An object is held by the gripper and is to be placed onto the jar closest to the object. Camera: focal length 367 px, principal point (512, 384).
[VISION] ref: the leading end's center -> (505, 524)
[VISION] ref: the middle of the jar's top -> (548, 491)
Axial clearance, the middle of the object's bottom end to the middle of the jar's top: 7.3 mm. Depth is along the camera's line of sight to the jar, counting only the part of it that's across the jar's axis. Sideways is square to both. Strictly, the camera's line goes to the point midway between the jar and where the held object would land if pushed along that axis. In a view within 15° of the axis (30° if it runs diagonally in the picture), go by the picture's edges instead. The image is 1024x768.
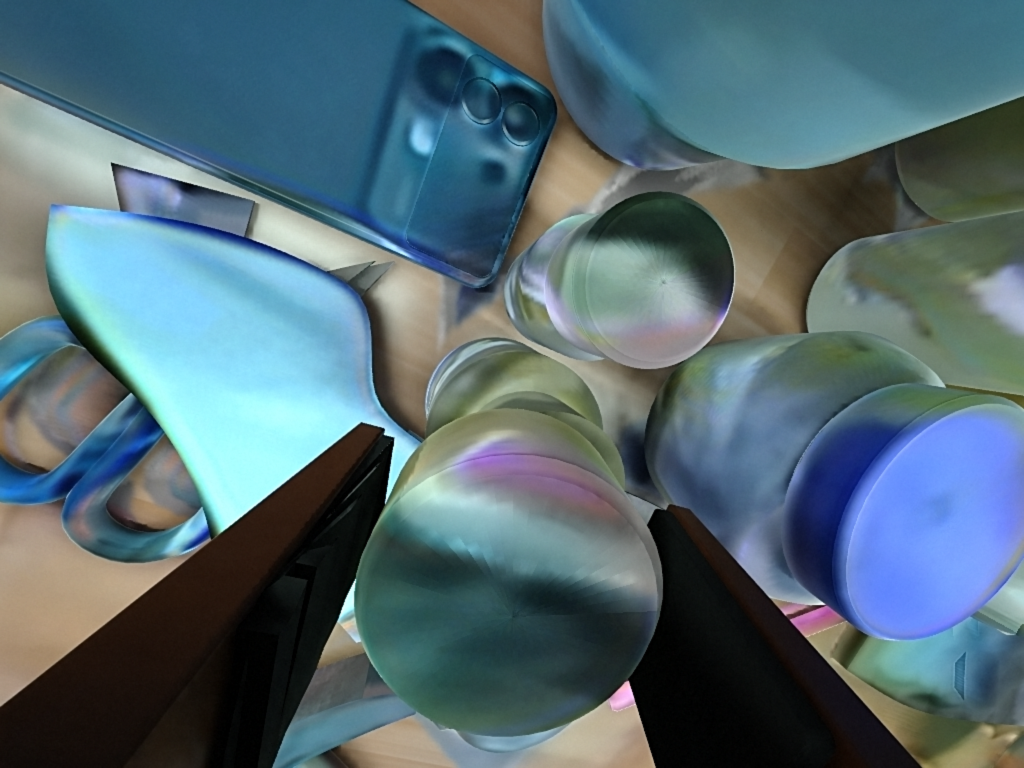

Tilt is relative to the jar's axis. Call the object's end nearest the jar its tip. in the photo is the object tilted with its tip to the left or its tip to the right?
right
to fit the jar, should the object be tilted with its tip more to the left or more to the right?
left
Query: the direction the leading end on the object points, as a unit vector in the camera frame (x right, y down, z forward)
[-0.05, -0.21, 0.98]
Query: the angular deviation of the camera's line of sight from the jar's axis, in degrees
32
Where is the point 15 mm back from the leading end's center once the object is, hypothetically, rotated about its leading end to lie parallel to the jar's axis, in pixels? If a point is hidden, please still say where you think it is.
(521, 575)
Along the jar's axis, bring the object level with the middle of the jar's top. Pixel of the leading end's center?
(499, 505)
